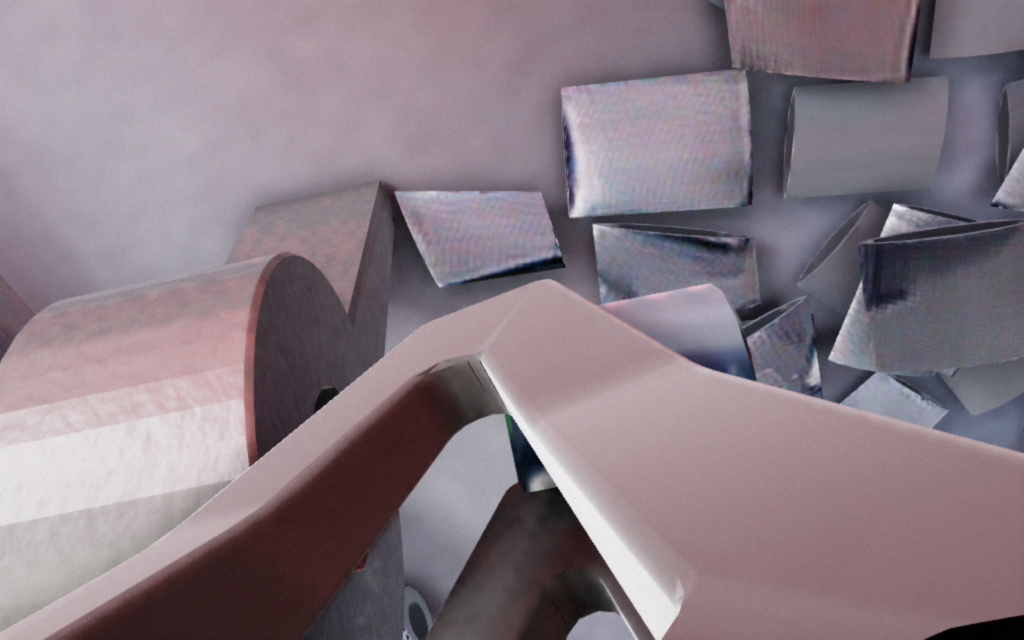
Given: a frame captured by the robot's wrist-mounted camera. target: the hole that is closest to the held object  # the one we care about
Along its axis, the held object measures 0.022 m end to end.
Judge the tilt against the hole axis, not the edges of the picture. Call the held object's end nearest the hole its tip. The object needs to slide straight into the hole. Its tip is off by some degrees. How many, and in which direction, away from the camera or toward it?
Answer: 5 degrees, toward the camera.
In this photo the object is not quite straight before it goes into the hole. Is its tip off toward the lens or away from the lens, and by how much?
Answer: Toward the lens, 5°
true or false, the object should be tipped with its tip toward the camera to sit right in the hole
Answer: false
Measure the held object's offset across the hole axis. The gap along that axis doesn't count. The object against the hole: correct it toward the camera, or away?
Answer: away
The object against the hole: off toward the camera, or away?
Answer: toward the camera
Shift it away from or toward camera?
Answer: Away
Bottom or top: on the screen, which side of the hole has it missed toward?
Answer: top
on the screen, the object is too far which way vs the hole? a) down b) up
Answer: b
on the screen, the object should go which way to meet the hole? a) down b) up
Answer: a
